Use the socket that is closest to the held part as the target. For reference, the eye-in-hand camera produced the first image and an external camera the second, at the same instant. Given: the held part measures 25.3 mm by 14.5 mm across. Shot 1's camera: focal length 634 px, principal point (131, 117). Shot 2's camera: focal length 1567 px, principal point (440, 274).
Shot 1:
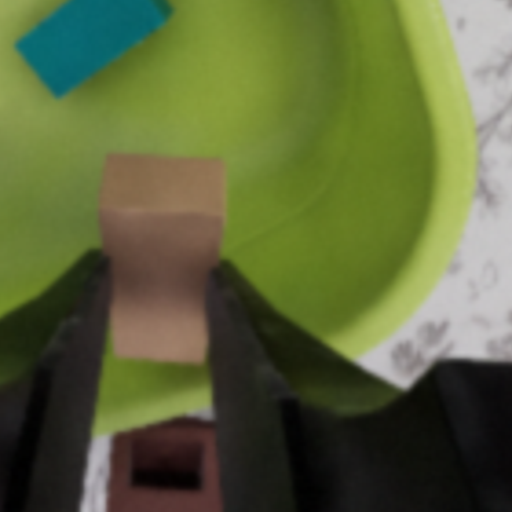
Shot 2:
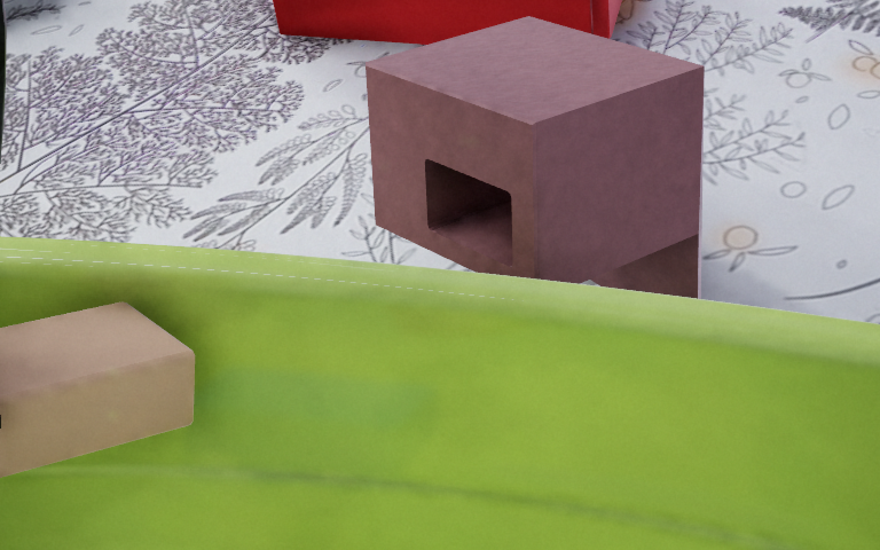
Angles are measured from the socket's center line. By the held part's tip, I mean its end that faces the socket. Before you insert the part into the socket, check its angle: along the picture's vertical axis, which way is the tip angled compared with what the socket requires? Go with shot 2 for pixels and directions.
Down

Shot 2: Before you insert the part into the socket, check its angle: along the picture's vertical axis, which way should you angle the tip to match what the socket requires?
Up

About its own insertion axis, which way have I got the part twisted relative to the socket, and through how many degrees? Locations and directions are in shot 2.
Clockwise, through 2.2 degrees.

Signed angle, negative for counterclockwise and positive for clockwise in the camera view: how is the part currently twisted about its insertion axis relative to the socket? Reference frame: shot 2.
2.2°

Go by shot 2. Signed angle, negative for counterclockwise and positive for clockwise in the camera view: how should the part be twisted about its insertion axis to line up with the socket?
-2.2°

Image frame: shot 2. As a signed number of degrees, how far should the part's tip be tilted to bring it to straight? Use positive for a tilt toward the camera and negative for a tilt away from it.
+3.7°

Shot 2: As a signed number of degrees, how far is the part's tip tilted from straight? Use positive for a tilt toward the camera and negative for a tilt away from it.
-3.7°

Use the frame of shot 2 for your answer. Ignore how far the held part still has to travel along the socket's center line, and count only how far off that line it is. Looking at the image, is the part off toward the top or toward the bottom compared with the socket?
It's off toward the bottom of the image.

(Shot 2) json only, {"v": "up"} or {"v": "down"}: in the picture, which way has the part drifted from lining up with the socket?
{"v": "down"}

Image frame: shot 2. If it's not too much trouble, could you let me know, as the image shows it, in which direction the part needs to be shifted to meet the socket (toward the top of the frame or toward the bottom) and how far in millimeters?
Toward the top of the frame, 6.1 mm

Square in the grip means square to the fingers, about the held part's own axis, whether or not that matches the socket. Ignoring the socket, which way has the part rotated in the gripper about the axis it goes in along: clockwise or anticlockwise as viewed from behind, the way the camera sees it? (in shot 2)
clockwise

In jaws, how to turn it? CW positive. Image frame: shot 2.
-2.2°

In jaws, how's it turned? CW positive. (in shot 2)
+2.2°
